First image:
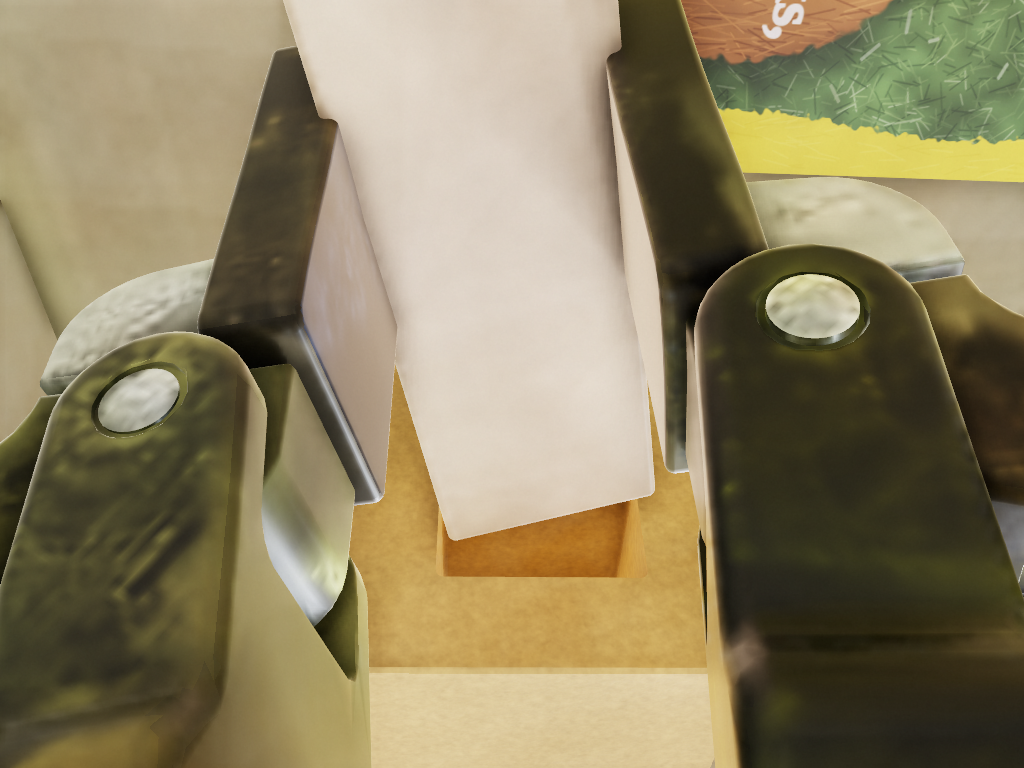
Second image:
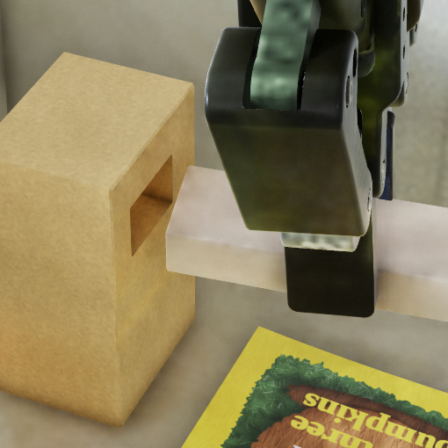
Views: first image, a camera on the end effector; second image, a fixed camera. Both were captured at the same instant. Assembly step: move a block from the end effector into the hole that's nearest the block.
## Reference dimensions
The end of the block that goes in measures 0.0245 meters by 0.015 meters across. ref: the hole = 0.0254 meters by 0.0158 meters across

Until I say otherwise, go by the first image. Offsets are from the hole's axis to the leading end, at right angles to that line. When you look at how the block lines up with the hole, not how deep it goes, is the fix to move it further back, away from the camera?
No
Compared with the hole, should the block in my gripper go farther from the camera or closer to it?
It should go closer to the camera.
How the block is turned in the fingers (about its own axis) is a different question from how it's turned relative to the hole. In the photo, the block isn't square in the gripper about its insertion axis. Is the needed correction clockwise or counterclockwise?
Clockwise
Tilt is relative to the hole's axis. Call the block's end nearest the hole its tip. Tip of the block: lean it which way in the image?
Left
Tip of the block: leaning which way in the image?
Right
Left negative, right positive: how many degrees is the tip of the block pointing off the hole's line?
11°
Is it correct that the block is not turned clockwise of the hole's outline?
Yes
